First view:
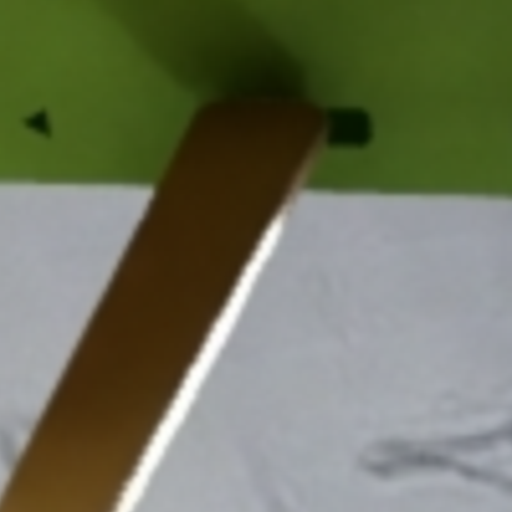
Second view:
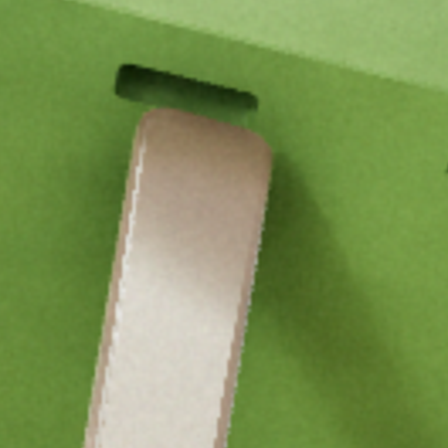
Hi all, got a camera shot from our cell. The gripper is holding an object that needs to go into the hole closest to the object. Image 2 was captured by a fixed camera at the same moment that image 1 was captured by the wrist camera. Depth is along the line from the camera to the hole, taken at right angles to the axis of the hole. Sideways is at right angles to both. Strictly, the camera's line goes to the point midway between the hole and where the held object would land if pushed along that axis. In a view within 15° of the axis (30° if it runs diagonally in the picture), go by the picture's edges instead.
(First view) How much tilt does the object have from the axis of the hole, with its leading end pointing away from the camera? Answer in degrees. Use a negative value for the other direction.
-1

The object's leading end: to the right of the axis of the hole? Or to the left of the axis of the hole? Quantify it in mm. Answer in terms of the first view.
left, 3.1 mm

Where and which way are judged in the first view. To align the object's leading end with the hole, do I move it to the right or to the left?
right

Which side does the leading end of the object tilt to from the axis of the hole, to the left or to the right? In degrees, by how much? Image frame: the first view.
left, 1°

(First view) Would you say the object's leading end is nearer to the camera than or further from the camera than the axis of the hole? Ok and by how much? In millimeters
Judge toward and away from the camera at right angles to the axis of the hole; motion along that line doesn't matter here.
nearer, 0.5 mm
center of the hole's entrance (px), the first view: (300, 126)
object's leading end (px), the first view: (268, 111)
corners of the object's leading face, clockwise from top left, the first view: (206, 93), (329, 98), (331, 129), (209, 124)
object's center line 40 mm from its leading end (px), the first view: (129, 377)
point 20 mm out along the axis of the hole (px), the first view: (241, 238)
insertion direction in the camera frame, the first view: [0.35, -0.47, 0.81]
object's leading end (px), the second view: (207, 129)
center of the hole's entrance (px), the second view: (186, 95)
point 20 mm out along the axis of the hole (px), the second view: (159, 240)
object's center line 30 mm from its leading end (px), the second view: (168, 361)
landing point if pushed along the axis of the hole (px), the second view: (208, 121)
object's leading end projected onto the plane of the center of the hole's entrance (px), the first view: (271, 105)
